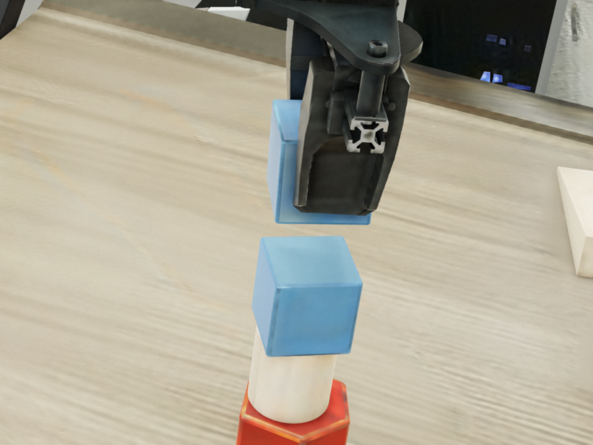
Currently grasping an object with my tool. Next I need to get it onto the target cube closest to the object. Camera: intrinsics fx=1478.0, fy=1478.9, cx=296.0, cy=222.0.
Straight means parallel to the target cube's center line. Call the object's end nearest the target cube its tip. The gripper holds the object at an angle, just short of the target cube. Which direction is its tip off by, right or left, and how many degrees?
Right, 3 degrees
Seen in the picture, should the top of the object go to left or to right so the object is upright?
right
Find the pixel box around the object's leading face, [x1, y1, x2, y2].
[266, 178, 370, 226]
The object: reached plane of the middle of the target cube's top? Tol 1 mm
No
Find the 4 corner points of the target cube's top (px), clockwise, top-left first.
[259, 235], [344, 233], [364, 283], [276, 286]
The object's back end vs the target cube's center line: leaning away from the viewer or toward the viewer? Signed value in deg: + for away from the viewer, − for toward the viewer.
3
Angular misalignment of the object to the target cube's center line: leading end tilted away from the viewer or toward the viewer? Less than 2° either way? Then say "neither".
Toward
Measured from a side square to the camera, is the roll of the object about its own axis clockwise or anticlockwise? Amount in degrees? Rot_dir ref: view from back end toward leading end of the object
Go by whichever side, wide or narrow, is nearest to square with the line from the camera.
9° anticlockwise
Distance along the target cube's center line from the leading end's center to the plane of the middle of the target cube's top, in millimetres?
24.8 mm
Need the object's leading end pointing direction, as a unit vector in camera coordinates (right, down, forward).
[-0.08, 0.86, 0.50]
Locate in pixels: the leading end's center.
[317, 201]
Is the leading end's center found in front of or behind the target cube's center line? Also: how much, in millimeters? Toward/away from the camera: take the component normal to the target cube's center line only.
3.8 mm in front
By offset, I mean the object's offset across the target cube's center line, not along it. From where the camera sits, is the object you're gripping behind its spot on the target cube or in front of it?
In front
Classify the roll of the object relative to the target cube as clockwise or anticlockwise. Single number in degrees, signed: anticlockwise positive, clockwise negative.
-7
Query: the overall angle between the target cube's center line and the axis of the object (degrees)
4
